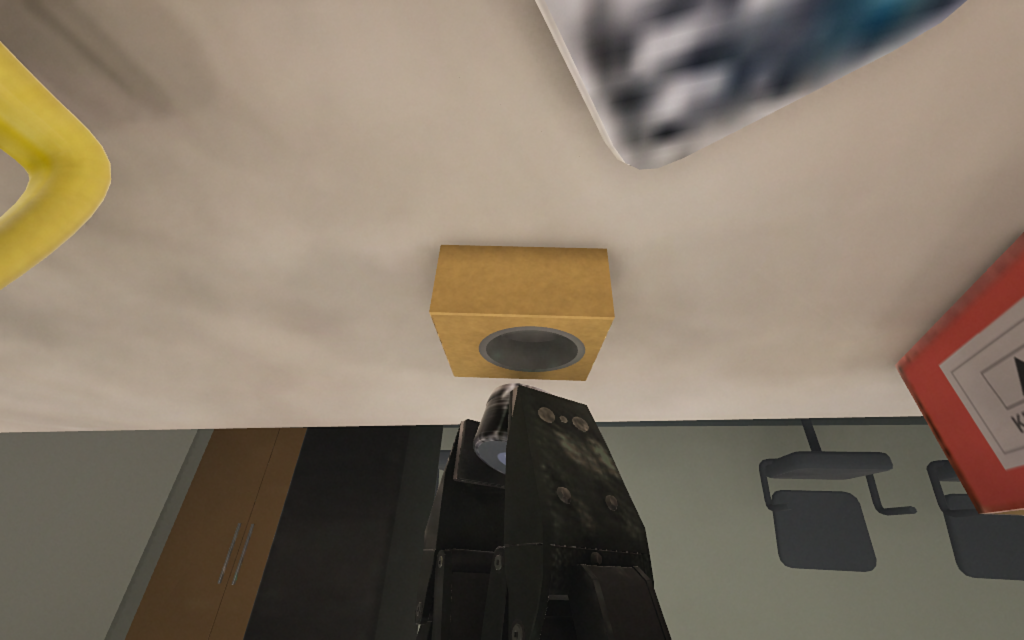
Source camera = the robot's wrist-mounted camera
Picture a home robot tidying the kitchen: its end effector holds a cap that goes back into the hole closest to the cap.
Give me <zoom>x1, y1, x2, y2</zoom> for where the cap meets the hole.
<zoom>470, 320, 630, 480</zoom>
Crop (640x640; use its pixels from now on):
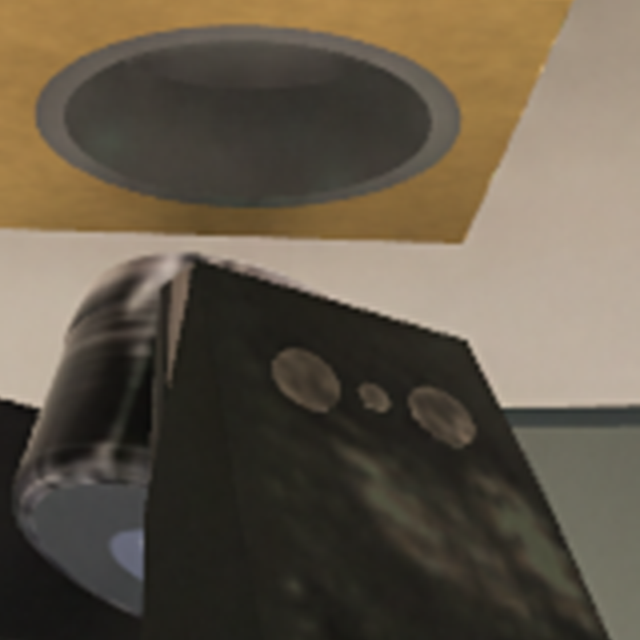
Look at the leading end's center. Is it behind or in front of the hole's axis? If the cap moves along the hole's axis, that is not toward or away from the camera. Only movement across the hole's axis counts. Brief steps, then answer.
Leading end at (244, 360), hole at (247, 127)
Gap along the axis ≈ 17.8 mm
Pushed straight in, it lands at (246, 179)
Its miss has a component of 51.5 px away from the viewer
Scale that way ≈ 4.38 px/mm
Offset = 51.5 / 4.38 = 11.8 mm
Answer: behind
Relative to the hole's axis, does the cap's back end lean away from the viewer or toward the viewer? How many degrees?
toward, 15°
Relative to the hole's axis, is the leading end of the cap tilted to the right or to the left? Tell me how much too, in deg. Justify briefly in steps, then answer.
Leading end at (244, 360)
10 mm back along its center line: (213, 457)
If it were straight, that would be at (243, 472)
The difference has a component of 30.1 px to the left
At about 11.47 px/mm, that's 30.1 / 11.47 = 2.6 mm
Its back end leans asin(2.6 / 10) = 15° that way, so its leading end points to the right
Answer: right, 15°
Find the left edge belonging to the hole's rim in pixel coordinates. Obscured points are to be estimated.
(64, 124)
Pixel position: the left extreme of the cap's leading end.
(80, 316)
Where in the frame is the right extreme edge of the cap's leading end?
(418, 406)
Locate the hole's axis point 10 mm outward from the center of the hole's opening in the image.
(245, 232)
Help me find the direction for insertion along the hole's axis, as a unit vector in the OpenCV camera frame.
[0.04, -0.87, 0.50]
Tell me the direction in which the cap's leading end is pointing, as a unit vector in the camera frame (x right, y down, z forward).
[0.31, -0.68, 0.66]
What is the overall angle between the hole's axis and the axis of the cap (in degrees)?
21°
